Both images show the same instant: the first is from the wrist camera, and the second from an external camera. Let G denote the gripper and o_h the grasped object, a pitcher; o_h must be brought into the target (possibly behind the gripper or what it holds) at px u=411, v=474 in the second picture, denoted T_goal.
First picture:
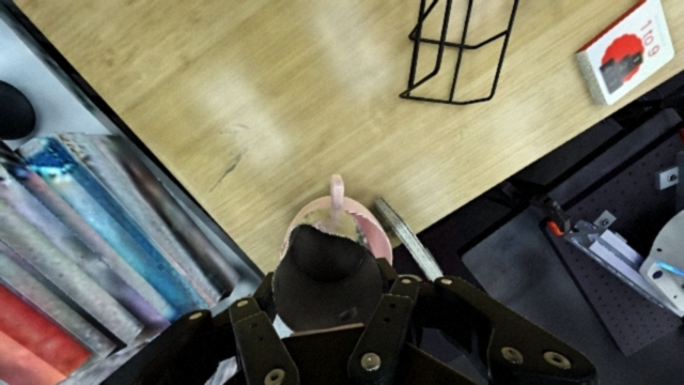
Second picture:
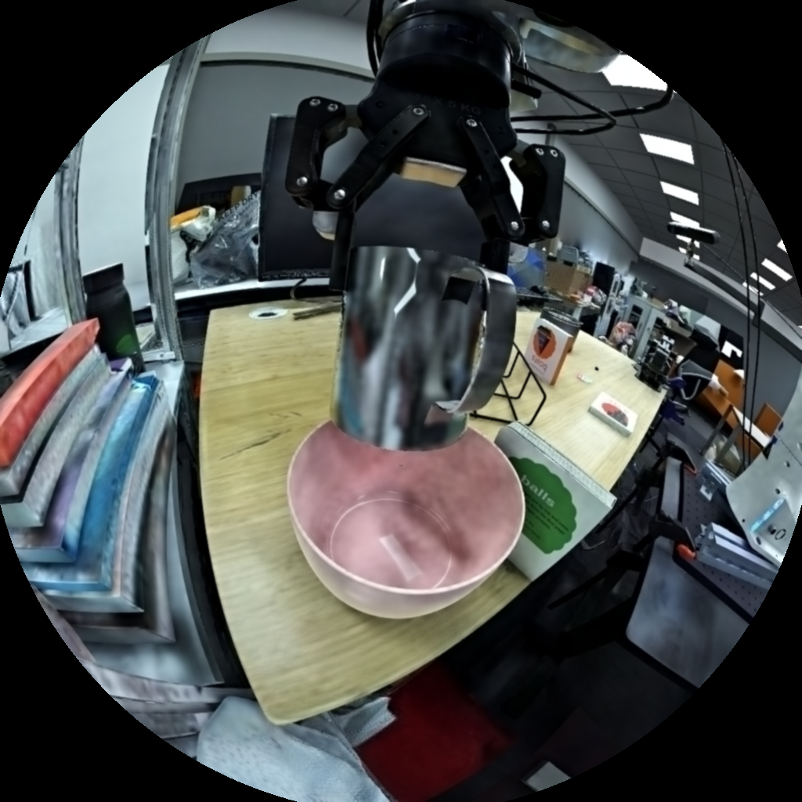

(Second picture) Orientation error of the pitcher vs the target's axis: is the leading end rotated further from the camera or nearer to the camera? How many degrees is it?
11.1° nearer
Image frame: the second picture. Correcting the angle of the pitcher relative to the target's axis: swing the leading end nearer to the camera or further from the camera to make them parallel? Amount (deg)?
11.1° further
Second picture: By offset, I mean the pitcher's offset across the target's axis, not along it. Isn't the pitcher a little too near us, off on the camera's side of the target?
No
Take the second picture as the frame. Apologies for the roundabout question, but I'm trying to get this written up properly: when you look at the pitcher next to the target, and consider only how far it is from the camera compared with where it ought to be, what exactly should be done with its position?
Move it closer to the camera
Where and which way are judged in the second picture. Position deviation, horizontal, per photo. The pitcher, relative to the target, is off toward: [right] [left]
Left
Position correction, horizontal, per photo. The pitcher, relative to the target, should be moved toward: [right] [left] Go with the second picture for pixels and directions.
Right
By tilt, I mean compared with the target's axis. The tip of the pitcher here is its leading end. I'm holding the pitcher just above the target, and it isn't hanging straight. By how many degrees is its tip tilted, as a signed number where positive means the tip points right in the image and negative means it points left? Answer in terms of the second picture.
2.4°
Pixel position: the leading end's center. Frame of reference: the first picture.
(328, 245)
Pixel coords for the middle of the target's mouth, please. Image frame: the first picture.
(337, 263)
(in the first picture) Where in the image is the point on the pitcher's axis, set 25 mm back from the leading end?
(328, 254)
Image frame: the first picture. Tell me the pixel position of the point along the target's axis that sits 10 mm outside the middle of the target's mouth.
(337, 268)
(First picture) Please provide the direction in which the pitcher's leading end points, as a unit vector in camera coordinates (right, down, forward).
[-0.07, -0.07, 0.99]
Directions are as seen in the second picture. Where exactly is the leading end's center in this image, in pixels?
(398, 413)
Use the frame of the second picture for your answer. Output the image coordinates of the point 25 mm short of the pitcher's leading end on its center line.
(404, 371)
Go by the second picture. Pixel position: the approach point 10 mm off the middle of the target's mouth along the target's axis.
(415, 461)
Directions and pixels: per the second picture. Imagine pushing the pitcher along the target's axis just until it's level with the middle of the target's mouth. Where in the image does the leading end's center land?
(395, 433)
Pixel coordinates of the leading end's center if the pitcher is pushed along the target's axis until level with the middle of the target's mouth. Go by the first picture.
(327, 238)
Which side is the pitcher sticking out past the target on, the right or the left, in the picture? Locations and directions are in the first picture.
left
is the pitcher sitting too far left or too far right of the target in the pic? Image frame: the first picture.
too far left
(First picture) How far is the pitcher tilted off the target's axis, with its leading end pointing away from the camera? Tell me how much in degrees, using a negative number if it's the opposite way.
11.4
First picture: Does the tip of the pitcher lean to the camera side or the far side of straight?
It leans to the far side, by 11.4°.
